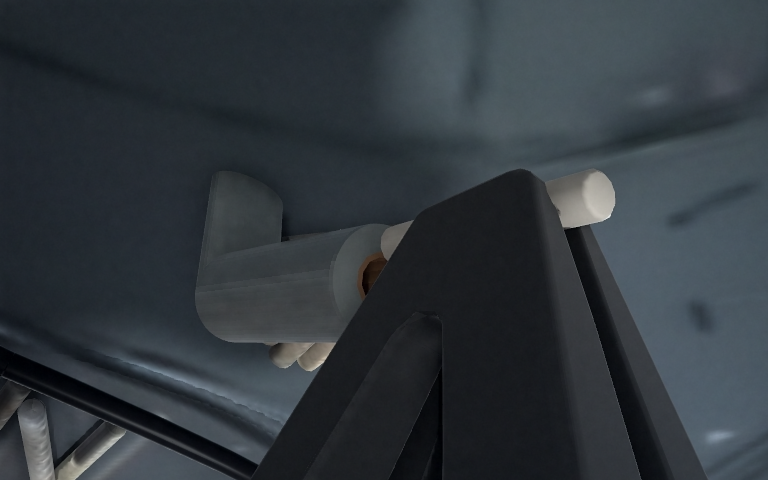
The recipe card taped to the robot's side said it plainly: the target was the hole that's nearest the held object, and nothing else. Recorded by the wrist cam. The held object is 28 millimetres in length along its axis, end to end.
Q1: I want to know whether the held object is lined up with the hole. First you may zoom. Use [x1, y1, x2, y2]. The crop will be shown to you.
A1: [270, 30, 600, 360]
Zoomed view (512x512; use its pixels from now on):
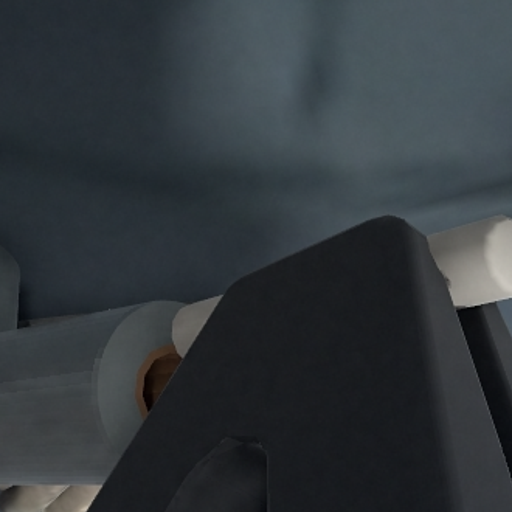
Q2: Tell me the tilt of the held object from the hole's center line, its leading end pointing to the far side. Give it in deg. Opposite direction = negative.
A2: -3
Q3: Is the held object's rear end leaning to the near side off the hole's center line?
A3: no
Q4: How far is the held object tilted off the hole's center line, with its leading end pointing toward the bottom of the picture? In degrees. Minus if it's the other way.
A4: 4
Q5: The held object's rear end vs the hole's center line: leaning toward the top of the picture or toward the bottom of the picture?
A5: up
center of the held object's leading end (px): (192, 336)
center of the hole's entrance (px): (174, 391)
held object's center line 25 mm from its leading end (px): (471, 264)
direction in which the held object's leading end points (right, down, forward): [-0.62, 0.17, 0.77]
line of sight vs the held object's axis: 40°
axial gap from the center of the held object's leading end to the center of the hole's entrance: 3 mm
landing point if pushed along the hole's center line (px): (168, 340)
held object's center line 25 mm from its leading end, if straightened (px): (462, 293)
